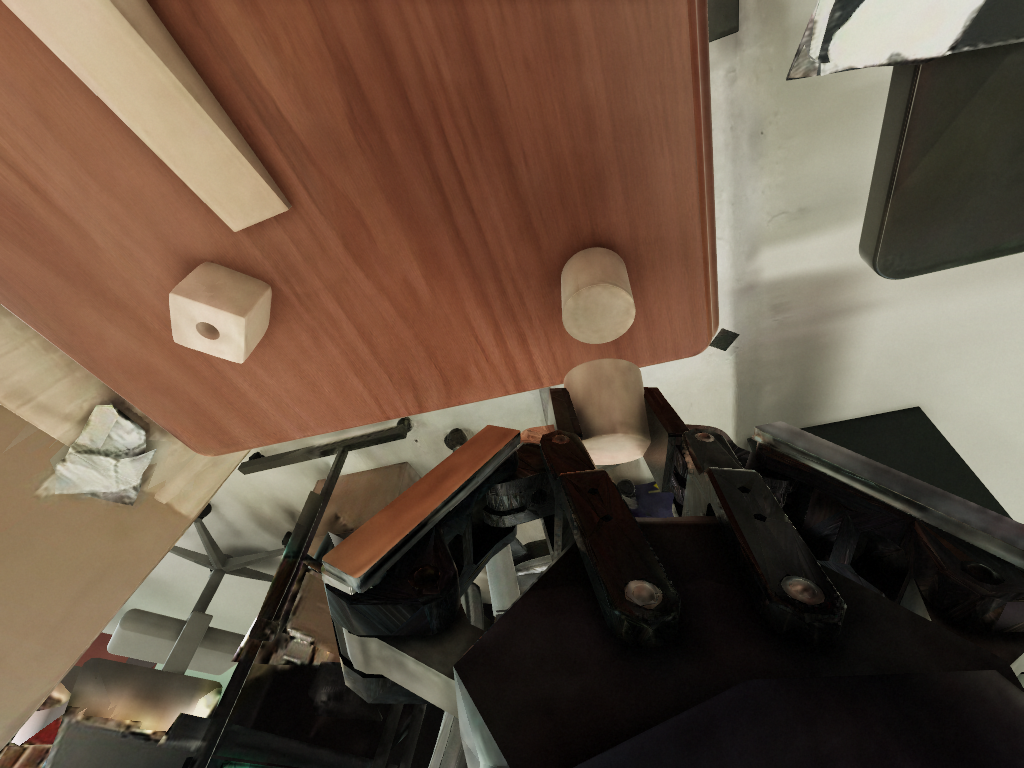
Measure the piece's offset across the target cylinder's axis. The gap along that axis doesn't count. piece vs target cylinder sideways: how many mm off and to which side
2 mm, left
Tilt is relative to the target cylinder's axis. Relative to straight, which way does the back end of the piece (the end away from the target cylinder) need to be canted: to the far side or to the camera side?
Camera side
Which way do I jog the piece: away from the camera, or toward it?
toward
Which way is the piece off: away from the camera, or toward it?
away
